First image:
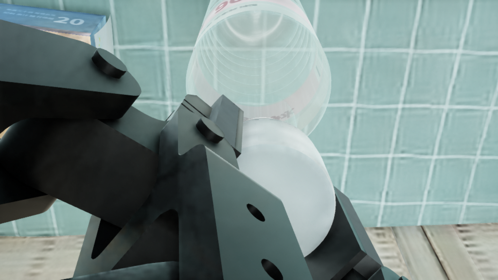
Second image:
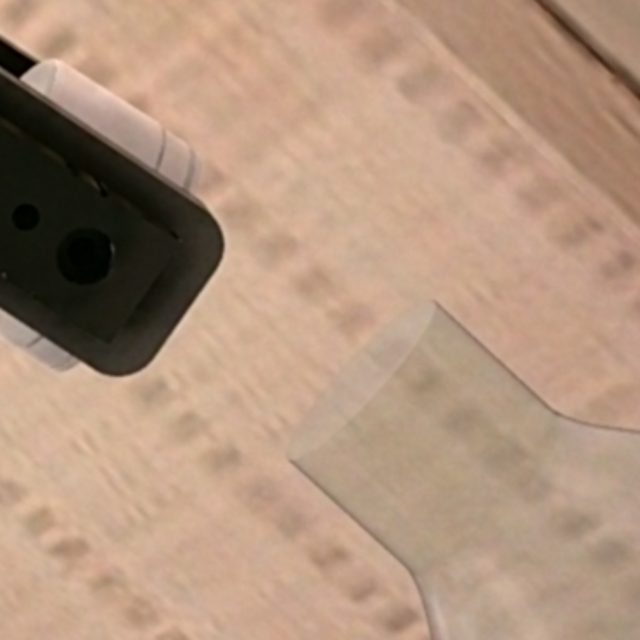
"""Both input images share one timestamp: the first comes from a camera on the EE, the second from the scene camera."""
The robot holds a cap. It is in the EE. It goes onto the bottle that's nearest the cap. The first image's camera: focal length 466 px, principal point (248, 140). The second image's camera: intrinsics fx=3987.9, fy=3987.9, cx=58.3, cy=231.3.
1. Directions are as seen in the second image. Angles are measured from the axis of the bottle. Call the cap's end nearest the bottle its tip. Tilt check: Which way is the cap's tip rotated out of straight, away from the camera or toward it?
The tip is rotated 6° away from the camera.
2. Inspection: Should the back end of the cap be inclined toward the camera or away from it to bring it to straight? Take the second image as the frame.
The back end should be inclined 6° away from the camera.
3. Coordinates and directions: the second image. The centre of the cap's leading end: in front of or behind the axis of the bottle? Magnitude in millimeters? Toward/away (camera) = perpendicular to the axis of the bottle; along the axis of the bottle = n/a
In front, 7.2 mm
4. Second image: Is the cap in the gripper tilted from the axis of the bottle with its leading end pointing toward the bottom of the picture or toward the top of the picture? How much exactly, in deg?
Up, 9°
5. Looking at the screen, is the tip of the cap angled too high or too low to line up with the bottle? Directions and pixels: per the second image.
Too high
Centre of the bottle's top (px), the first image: (262, 152)
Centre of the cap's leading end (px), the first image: (263, 174)
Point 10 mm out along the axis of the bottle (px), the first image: (263, 168)
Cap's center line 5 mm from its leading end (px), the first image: (263, 181)
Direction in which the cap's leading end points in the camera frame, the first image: [-0.01, -0.30, 0.96]
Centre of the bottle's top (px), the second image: (360, 379)
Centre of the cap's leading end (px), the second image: (126, 262)
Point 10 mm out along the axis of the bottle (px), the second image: (299, 323)
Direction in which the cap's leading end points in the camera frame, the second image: [0.82, 0.54, 0.21]
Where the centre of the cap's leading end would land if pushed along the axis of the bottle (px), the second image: (320, 439)
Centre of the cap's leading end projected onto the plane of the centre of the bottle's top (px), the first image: (260, 122)
